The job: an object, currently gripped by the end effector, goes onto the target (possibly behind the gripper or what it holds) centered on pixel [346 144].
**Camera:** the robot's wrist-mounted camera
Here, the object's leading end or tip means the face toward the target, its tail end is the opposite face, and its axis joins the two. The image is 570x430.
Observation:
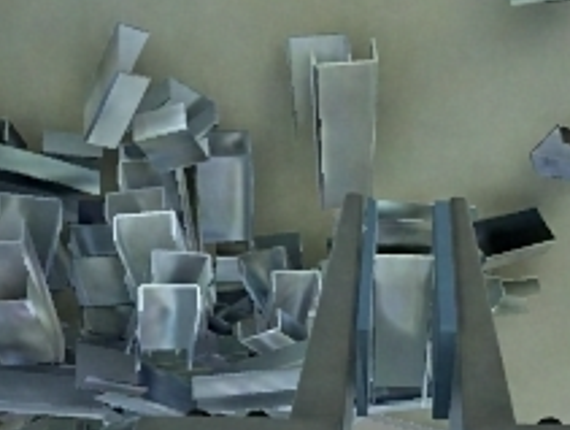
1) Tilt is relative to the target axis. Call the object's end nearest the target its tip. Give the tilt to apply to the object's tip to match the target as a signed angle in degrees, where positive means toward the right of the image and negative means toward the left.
-9°

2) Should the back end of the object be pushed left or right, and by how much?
Right, 9°

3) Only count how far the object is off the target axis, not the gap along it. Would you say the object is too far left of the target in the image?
No

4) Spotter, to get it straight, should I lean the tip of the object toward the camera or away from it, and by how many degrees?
Toward the camera, 8°

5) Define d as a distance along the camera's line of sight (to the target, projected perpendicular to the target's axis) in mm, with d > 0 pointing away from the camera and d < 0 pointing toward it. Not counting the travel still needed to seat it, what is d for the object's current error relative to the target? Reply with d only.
22.0

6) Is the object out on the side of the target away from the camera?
Yes
